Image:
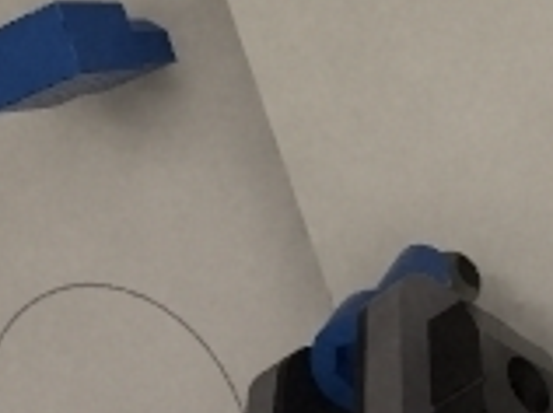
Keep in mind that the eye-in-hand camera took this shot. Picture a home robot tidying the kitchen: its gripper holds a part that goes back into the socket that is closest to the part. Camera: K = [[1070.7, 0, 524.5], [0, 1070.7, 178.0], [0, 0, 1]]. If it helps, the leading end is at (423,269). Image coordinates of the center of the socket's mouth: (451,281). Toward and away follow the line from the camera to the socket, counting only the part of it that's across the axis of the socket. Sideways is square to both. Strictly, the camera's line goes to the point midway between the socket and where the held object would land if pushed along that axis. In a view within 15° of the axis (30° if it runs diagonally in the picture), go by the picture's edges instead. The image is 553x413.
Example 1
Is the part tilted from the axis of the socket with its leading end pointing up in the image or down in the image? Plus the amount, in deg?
Unclear from this view: probably between 41 degrees up and 7 degrees up. I'd look again from closer, or from another side.

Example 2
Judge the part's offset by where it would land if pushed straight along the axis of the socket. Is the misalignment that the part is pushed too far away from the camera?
No

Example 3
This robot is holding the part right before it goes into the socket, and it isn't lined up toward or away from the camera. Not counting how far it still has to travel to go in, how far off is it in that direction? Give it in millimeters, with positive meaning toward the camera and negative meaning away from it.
+3.6 mm

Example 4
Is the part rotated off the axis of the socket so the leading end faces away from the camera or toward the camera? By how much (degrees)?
Hard to tell from this view: probably between 25 degrees toward and 10 degrees away. A closer look or another angle would help.

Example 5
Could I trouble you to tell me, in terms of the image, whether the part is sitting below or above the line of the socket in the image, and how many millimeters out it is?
Above, 3.4 mm

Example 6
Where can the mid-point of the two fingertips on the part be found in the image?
(393,406)

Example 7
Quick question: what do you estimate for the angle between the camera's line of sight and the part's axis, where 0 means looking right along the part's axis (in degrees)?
29

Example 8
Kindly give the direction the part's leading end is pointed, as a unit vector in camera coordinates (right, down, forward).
[0.17, -0.33, 0.93]

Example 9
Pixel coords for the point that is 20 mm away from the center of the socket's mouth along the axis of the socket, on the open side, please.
(391,318)

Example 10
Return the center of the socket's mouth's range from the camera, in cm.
15.8 cm

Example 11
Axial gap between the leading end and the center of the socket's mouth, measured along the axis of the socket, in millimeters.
12.3 mm

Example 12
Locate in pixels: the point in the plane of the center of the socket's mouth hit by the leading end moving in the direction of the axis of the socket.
(459,250)

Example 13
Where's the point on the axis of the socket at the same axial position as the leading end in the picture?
(416,303)
